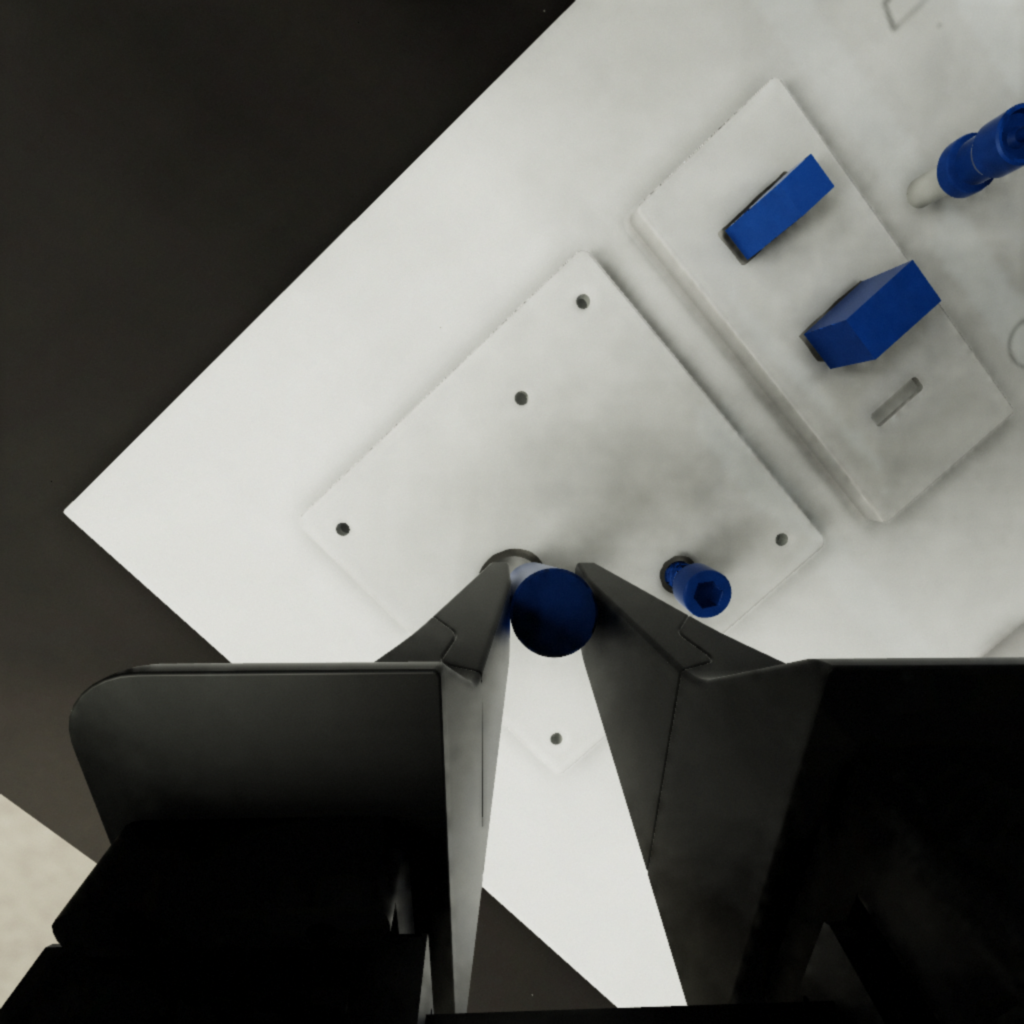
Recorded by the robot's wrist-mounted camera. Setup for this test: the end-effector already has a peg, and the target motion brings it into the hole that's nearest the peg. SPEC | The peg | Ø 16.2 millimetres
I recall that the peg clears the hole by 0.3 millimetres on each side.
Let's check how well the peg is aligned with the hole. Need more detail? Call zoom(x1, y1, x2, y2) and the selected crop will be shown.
zoom(430, 470, 710, 750)
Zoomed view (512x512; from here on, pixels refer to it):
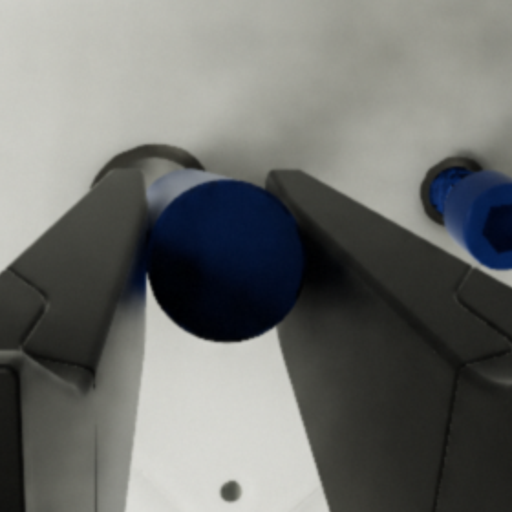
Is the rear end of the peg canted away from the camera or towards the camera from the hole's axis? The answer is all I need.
Towards
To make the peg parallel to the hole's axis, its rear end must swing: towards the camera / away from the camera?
Away
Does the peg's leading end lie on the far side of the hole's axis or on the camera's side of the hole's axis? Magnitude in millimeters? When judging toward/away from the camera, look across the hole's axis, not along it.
Far side, 1.8 mm
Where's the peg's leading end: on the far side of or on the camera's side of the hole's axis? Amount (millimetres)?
Far side, 1.8 mm
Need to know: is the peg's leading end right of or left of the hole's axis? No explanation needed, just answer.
Right
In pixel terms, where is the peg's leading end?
[188, 221]
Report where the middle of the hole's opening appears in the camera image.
[152, 210]
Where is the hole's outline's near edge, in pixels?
[139, 159]
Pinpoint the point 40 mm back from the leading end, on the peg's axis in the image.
[217, 250]
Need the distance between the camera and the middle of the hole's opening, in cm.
14.2 cm
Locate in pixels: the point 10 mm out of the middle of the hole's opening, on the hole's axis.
[156, 230]
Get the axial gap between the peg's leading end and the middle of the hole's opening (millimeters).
4.2 mm
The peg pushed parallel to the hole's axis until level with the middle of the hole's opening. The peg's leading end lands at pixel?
[185, 213]
